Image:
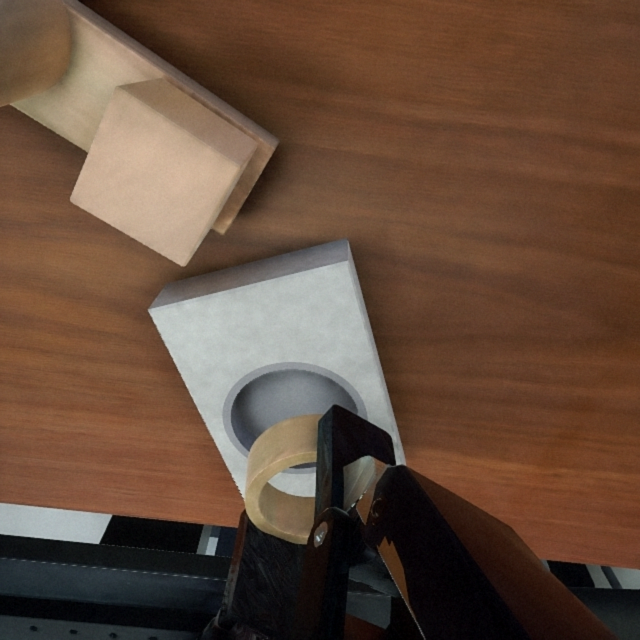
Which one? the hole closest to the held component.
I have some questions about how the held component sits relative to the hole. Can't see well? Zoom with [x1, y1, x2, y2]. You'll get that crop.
[200, 320, 490, 610]
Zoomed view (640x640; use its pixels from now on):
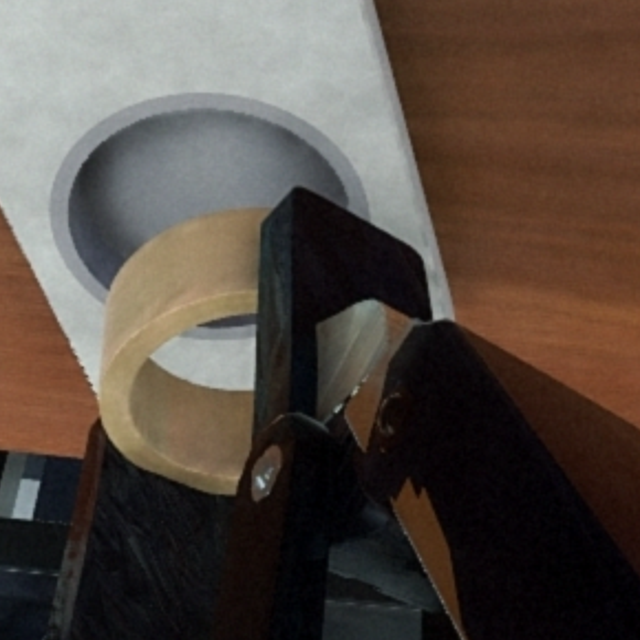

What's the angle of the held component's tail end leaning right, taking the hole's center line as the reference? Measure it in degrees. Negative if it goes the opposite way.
6

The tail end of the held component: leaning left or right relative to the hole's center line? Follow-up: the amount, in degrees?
right, 6 degrees
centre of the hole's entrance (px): (209, 225)
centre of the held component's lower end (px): (248, 311)
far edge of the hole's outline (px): (201, 327)
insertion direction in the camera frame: [0.03, -0.49, 0.87]
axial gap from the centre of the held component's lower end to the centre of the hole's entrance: 18.6 mm
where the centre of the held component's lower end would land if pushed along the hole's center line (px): (254, 223)
